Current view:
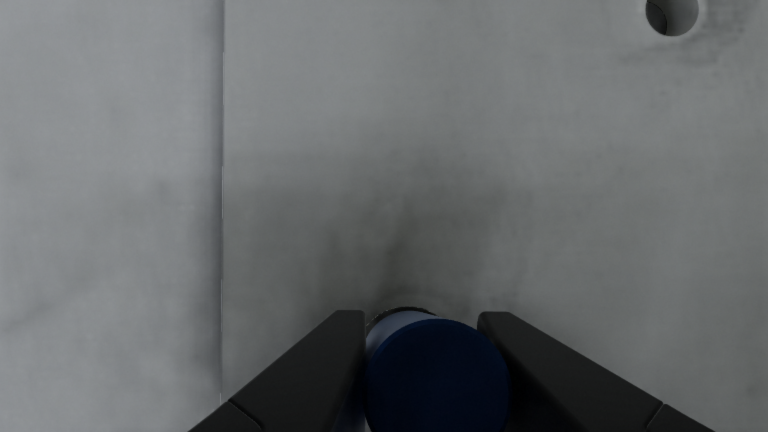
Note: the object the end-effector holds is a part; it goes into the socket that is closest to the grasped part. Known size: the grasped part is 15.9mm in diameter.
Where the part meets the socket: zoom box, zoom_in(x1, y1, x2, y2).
zoom_in(320, 212, 540, 432)
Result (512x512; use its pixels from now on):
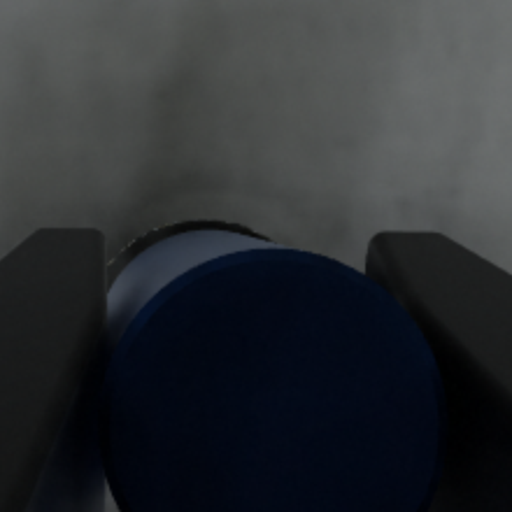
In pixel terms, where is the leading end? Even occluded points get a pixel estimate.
(208, 342)
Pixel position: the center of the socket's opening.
(202, 340)
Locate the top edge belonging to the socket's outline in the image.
(202, 219)
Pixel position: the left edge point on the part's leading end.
(96, 343)
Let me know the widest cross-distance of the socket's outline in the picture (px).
241 px
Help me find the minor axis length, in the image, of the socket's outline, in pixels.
236 px
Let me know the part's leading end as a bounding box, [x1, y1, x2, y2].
[96, 229, 320, 457]
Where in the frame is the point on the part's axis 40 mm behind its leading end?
(257, 404)
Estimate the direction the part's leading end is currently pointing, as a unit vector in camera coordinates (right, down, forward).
[-0.03, 0.10, 0.99]
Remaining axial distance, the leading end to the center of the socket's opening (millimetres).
Unclear from nearly end-on: roughly 0 to 7 mm. A look from the side would help.
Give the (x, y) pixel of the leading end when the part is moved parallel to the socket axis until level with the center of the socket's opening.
(206, 337)
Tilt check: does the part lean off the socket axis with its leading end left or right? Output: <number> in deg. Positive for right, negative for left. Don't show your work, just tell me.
1
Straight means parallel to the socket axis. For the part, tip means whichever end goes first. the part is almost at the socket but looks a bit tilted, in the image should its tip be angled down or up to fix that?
its tip should be angled up.
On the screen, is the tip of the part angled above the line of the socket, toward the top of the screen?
No
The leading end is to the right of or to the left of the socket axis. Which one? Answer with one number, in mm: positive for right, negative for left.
0.3
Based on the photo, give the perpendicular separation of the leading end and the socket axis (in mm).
0.4 mm
